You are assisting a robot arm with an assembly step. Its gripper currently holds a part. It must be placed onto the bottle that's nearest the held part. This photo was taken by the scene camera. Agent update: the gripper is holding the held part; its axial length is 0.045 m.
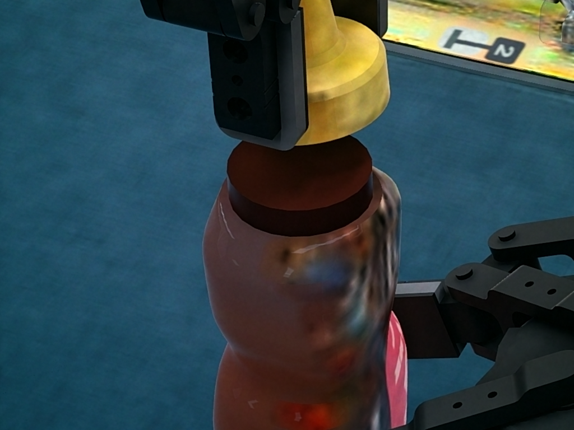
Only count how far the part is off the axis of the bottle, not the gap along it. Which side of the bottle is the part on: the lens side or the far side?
the far side
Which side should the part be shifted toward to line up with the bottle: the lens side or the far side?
the lens side
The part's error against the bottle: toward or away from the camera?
Away
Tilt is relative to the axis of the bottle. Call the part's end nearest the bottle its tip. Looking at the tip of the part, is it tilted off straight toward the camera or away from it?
Toward
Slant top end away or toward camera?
toward
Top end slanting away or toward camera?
away
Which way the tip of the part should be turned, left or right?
It should be turned to the left.
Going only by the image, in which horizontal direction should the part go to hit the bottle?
Leftward
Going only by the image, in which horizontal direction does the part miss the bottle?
Rightward
